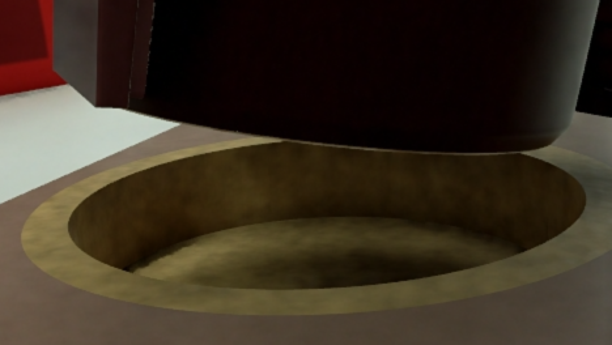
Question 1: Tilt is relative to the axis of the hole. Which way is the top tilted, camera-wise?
Away from the camera.
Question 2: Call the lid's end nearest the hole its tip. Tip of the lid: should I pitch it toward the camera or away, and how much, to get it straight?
Away, 4°
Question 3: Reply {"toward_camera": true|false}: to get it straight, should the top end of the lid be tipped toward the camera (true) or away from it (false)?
{"toward_camera": true}
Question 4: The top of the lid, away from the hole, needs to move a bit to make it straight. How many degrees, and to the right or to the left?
11° to the left
